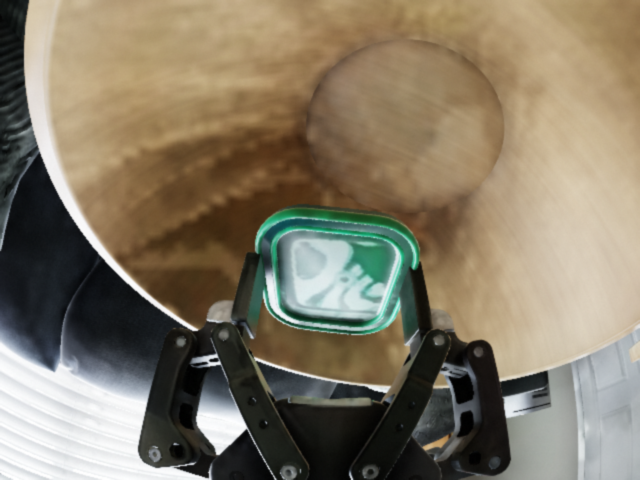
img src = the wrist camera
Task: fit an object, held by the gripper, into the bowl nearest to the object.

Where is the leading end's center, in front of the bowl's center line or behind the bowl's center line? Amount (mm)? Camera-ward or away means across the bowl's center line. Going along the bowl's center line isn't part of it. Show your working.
Leading end at [334, 275], bowl at [406, 225]
Gap along the axis ≈ 13.6 mm
Pushed straight in, it lands at [336, 254]
Its miss has a component of 28.9 px away from the viewer
Scale that way ≈ 1.18 px/mm
Offset = 28.9 / 1.18 = 24.5 mm
Final answer: Behind, 24.5 mm
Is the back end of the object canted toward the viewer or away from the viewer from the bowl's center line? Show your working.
If it were straight, the object would be seen about 59° from end-on
It's seen about 48° from end-on
Its back end leans 59 - 48 = 11° toward the viewer, so its leading end points away from the viewer
Final answer: Toward
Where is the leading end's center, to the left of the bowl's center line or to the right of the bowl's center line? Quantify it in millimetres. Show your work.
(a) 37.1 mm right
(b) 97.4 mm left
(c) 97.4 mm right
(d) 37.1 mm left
Leading end at [334, 275], bowl at [406, 225]
Gap along the axis ≈ 13.6 mm
Pushed straight in, it lands at [336, 254]
Its miss has a component of 70.9 px to the left
Scale that way ≈ 1.91 px/mm
Offset = 70.9 / 1.91 = 37.1 mm
Final answer: d
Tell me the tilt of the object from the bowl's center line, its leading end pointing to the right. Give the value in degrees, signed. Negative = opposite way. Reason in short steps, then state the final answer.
Leading end at [334, 275]
10 mm back along its center line: [333, 289]
If it were straight, that would be at [332, 292]
The difference has a component of 0.4 px to the right
At about 1.93 px/mm, that's 0.4 / 1.93 = 0.2 mm
Its back end leans asin(0.2 / 10) = 1° that way, so its leading end points to the left
Final answer: -1
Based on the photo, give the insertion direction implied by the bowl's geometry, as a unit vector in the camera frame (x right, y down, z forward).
[0.11, -0.79, 0.61]
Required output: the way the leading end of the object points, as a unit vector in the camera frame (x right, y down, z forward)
[0.11, -0.65, 0.75]
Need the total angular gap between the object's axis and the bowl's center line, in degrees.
12 degrees
